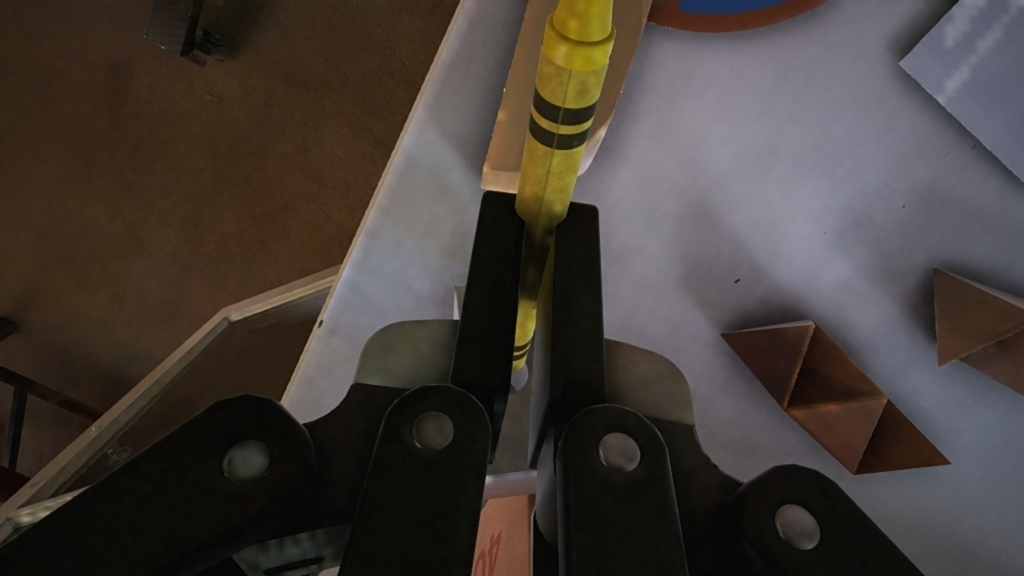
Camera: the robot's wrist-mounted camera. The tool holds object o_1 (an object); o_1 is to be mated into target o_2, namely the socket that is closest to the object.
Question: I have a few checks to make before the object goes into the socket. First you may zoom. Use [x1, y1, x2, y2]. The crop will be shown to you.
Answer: [450, 280, 580, 410]
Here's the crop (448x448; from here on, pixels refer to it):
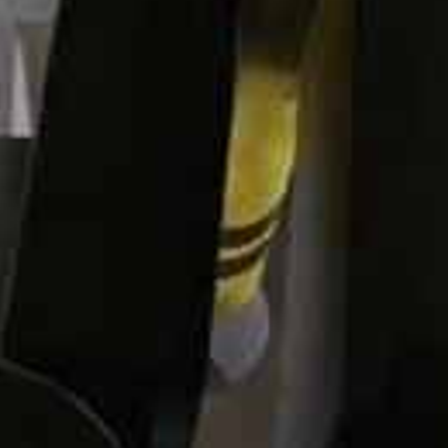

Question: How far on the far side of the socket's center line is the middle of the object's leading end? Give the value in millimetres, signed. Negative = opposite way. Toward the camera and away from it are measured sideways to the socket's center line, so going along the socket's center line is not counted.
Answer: 3

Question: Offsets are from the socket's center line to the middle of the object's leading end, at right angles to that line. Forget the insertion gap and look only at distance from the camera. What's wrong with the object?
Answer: Too far from the camera.

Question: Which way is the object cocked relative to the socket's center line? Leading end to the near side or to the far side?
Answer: Near side

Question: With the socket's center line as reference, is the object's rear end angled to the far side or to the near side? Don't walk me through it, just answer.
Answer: Far side
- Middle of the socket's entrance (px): (190, 317)
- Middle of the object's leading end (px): (199, 266)
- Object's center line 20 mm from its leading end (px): (235, 106)
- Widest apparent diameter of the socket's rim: 160 px
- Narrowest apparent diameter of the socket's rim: 148 px
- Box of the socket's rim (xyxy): [110, 243, 269, 393]
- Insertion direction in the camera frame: [-0.10, 0.50, 0.86]
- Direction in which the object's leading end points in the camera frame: [-0.11, 0.56, 0.82]
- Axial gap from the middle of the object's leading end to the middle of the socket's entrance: 1 mm
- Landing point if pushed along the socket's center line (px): (197, 273)
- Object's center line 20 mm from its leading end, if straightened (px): (233, 129)
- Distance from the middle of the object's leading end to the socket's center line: 3 mm
